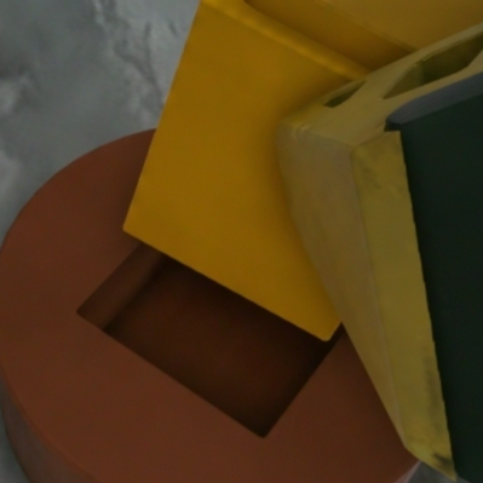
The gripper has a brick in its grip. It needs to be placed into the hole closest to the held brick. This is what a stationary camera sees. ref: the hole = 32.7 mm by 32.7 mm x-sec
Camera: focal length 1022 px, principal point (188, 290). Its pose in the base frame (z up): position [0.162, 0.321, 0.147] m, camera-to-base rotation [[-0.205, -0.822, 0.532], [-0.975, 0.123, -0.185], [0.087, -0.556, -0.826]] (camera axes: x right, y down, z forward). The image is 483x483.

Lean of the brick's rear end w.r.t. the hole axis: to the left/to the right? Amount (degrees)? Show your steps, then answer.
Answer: Lower end at (265, 217)
30 mm back along its center line: (344, 55)
If it were straight, that would be at (302, 63)
The difference has a component of 40.0 px to the right
At about 8.24 px/mm, that's 40.0 / 8.24 = 4.9 mm
Its rear end leans asin(4.9 / 30) = 9° that way, so its lower end points to the left
So: 9° right

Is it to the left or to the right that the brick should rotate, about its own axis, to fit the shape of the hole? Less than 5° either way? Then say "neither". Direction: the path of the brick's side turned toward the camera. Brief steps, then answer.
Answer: Across its lower end, its midline runs from (169, 165) to (362, 269)
Matched to the hole, that would run from (178, 156) to (355, 280)
So it's rolled about 10° to the right
So: Left

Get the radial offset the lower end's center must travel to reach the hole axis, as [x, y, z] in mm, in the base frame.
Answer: [-7.4, 5.7, 0.0]

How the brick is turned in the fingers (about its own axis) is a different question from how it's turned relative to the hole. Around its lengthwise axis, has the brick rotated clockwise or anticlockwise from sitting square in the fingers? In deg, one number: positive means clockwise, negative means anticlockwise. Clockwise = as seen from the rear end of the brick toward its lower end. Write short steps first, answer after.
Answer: Across its lower end, its midline runs from (169, 165) to (362, 269)
Square in the fingers, that would run from (178, 156) to (355, 280)
So it's rolled about 10° anticlockwise
So: -10

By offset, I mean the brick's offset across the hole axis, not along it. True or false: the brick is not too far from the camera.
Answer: False

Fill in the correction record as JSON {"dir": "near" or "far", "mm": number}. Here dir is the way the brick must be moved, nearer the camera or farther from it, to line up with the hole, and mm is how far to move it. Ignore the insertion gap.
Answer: {"dir": "near", "mm": 9.1}

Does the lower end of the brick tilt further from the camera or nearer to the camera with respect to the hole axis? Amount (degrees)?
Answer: 7° nearer

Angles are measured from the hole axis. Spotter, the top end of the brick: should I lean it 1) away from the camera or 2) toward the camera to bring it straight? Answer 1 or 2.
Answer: 2

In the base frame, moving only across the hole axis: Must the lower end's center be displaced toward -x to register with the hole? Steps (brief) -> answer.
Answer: Move to the right ≈ -2.2 mm, along [-0.41, -0.91, 0.00]
Move further from the camera ≈ -9.1 mm, along [0.91, -0.41, 0.00]
x: -2.2 × -0.41 + -9.1 × 0.91 = -7.4 mm
So: Yes

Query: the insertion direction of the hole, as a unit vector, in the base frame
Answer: [0.00, 0.00, -1.00]

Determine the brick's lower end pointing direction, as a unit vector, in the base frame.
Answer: [-0.05, 0.20, -0.98]
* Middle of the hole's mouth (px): (231, 297)
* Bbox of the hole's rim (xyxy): [73, 177, 381, 439]
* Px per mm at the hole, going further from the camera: 5.6
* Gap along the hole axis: 8.7 mm
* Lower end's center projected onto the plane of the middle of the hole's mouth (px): (256, 252)
